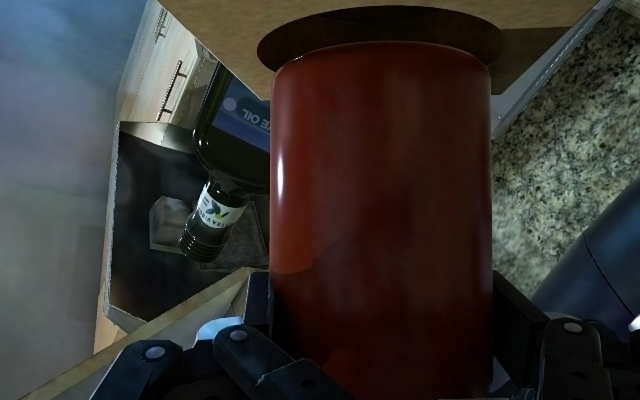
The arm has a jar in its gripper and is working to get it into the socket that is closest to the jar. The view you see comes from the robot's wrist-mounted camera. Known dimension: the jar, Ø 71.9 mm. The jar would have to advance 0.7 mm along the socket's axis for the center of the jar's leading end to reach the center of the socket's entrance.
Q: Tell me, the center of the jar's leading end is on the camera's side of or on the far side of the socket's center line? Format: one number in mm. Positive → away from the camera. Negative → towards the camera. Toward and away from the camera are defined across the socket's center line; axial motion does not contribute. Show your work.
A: Leading end at (377, 75), socket at (377, 57)
Gap along the axis ≈ 0.7 mm
Pushed straight in, it lands at (377, 73)
Its miss has a component of 15.6 px away from the camera
Scale that way ≈ 0.95 px/mm
Offset = 15.6 / 0.95 = 16.4 mm
Answer: 16.4
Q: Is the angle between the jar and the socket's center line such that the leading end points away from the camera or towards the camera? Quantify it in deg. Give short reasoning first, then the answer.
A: If it were straight, the jar would be seen about 74° from end-on
It's seen about 73° from end-on
Its tail end leans 74 - 73 = 1° towards the camera, so its leading end points away from the camera
Answer: 1° away
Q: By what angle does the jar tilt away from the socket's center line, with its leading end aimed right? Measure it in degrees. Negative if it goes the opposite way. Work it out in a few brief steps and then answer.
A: Leading end at (377, 75)
50 mm back along its center line: (377, 223)
If it were straight, that would be at (377, 223)
The difference has a component of 0.7 px right
At about 3.0 px/mm, that's 0.7 / 3.0 = 0.2 mm
Its tail end leans asin(0.2 / 50) = 0° that way
Answer: 0
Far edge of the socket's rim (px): (377, 88)
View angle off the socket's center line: 72°
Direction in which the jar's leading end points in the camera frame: [0.00, -1.00, 0.03]
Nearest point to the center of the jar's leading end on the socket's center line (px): (377, 59)
